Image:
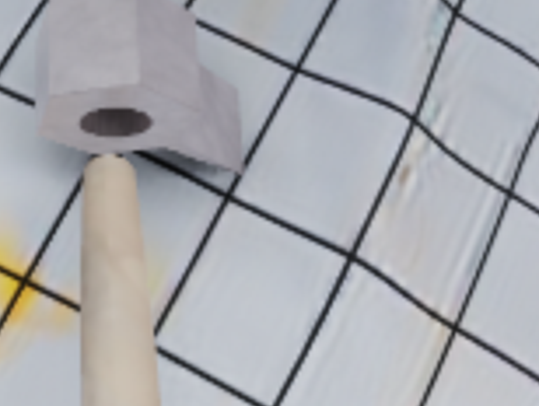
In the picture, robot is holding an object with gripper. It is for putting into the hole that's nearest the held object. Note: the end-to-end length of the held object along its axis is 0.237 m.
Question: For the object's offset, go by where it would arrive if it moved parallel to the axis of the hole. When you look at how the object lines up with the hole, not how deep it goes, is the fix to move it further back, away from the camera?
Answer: Yes
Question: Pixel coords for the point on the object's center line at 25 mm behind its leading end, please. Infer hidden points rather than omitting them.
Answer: [111, 247]
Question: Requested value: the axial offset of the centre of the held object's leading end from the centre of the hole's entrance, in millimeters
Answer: 14.5
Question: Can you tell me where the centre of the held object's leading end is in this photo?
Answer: [108, 172]
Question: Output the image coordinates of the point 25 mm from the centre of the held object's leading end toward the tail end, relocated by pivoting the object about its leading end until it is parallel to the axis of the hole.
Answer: [110, 276]
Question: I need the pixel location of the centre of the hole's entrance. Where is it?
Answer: [115, 123]
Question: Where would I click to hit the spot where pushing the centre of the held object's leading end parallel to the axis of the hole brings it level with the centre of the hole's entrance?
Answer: [108, 116]
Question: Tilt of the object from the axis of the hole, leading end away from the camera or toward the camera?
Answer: Away
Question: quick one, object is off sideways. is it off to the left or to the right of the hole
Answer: to the left
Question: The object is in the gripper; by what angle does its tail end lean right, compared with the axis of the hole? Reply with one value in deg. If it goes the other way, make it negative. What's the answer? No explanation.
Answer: 1
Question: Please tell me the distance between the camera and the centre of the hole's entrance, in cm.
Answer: 19.9 cm
